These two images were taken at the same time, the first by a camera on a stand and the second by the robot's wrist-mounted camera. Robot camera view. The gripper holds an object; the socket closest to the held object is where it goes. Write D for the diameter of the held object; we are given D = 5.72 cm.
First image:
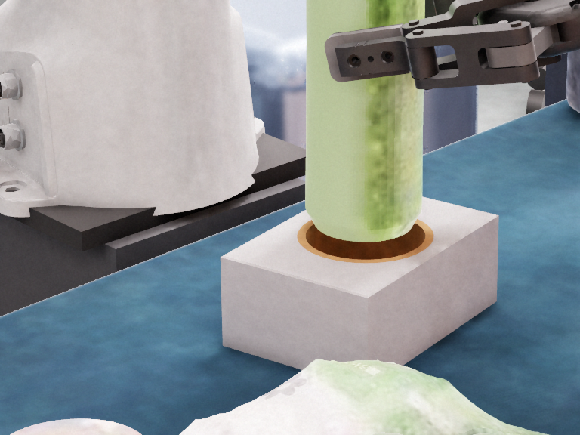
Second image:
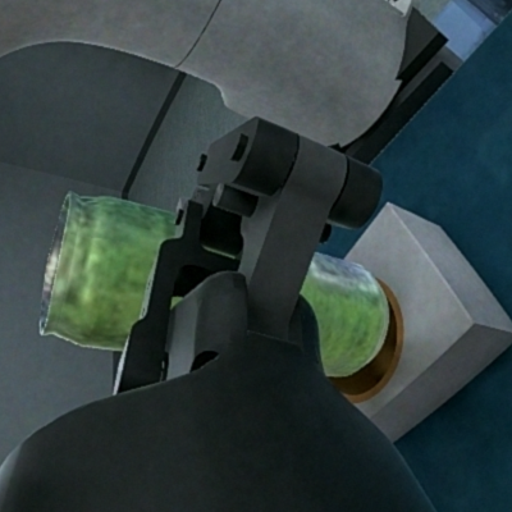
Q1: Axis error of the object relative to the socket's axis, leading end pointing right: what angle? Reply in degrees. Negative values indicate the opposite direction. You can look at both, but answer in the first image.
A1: -1
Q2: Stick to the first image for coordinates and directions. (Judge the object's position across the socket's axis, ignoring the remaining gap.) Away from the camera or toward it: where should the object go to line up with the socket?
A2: Toward it
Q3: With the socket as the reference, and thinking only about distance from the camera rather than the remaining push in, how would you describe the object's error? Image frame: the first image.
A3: Further from the camera than the target
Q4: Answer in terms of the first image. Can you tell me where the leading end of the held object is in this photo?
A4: (363, 223)
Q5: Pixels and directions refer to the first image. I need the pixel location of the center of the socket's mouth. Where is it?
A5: (365, 235)
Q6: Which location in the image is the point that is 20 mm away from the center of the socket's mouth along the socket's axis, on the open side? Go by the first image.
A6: (365, 197)
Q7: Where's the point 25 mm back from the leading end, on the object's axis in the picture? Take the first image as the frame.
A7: (364, 176)
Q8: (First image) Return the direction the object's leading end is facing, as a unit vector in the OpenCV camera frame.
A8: [0.00, 0.92, 0.38]
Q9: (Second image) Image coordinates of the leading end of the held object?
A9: (354, 321)
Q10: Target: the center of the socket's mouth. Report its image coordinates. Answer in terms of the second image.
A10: (354, 338)
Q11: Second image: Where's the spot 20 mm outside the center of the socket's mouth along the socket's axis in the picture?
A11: (325, 334)
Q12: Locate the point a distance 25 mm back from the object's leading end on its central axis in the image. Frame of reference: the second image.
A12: (317, 314)
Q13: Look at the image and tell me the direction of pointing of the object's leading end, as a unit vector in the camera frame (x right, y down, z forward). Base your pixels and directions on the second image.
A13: [0.84, 0.18, 0.51]
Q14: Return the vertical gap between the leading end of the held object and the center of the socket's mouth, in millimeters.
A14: 2.6
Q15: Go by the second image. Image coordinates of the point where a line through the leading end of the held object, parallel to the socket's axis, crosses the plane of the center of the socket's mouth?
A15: (358, 322)
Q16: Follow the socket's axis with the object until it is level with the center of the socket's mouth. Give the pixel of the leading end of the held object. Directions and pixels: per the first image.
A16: (363, 228)
